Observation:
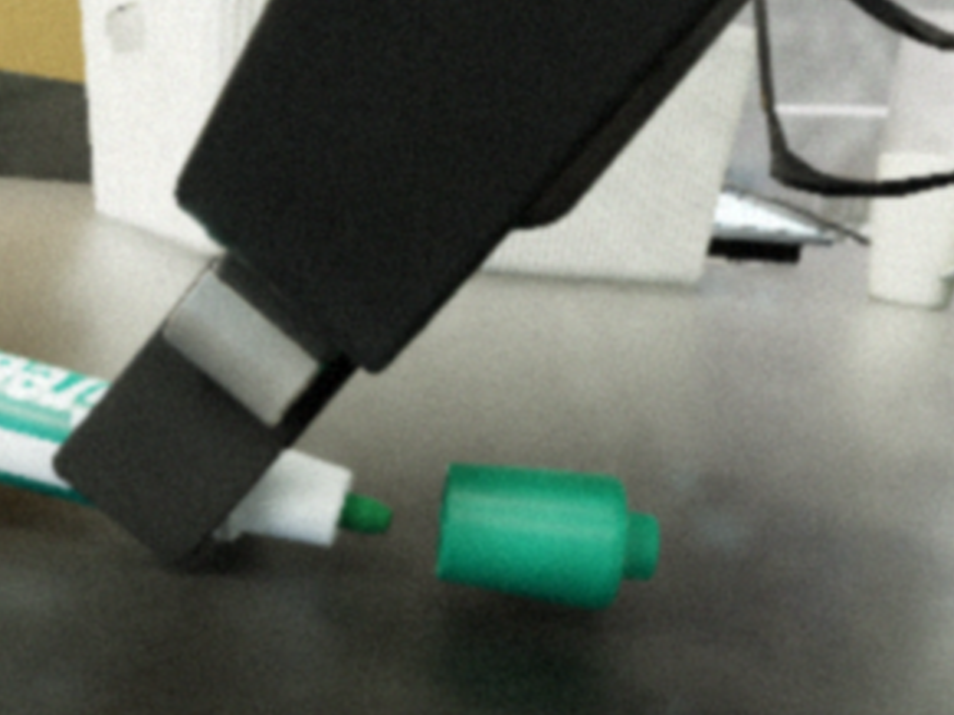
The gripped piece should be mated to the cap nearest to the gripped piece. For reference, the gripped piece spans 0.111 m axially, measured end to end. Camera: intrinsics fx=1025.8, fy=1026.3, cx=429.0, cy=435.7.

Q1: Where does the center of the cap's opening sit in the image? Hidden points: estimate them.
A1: (442, 520)

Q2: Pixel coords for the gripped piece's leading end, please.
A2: (390, 522)

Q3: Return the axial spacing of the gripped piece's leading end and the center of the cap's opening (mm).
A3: 7.0

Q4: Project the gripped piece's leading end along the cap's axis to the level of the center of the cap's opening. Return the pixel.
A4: (439, 527)

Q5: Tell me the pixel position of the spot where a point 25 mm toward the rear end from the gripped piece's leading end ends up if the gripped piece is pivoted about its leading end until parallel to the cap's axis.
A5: (214, 503)

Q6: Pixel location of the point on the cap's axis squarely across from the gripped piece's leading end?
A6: (390, 514)

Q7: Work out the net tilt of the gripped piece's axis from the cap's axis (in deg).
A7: 9
